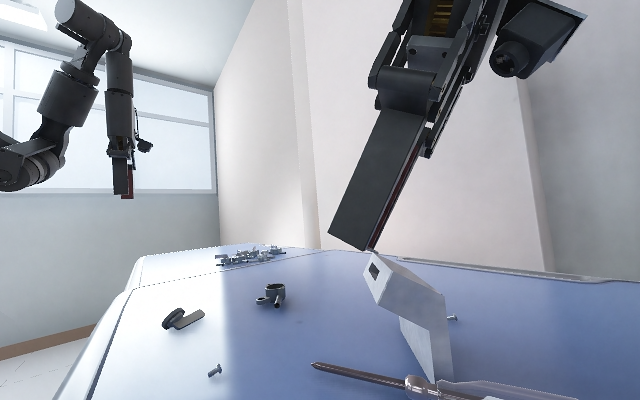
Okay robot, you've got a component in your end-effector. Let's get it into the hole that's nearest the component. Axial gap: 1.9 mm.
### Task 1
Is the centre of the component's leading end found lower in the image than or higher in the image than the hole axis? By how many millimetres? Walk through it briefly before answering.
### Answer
Leading end at (378, 253), hole at (373, 270)
Gap along the axis ≈ 1.9 mm
Pushed straight in, it lands at (381, 254)
Its miss has a component of 17.9 px toward the top of the picture
Scale that way ≈ 1.7 px/mm
Offset = 17.9 / 1.7 = 10.5 mm
So: 10.5 mm higher

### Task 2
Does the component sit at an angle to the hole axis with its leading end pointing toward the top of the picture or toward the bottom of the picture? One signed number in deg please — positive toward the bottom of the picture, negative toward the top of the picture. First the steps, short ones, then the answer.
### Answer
Leading end at (378, 253)
10 mm back along its center line: (363, 246)
If it were straight, that would be at (363, 245)
The difference has a component of 0.2 px toward the bottom of the picture
At about 1.69 px/mm, that's 0.2 / 1.69 = 0.1 mm
Its rear end leans asin(0.1 / 10) = 1° that way, so its leading end points toward the top of the picture
So: -1

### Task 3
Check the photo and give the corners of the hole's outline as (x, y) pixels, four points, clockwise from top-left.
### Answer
(372, 261), (379, 271), (375, 281), (368, 270)

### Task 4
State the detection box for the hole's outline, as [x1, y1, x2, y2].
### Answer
[368, 261, 379, 281]

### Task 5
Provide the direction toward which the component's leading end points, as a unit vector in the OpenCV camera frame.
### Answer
[0.91, 0.41, -0.06]

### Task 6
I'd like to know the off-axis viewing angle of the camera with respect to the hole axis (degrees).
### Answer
76
